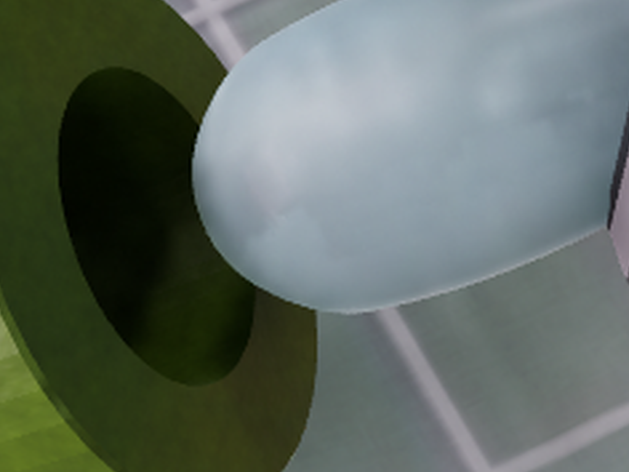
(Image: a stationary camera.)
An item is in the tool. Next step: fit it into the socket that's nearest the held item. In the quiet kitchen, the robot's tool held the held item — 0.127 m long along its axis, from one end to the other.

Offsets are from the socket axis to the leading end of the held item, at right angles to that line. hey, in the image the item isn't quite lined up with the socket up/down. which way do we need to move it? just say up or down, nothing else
up
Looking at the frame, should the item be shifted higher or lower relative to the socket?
Higher
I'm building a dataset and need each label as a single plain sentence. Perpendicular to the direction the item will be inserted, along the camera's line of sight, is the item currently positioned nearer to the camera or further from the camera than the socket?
It is positioned further from the camera.
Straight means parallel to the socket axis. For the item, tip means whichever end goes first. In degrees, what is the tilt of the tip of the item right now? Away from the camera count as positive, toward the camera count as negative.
-13°
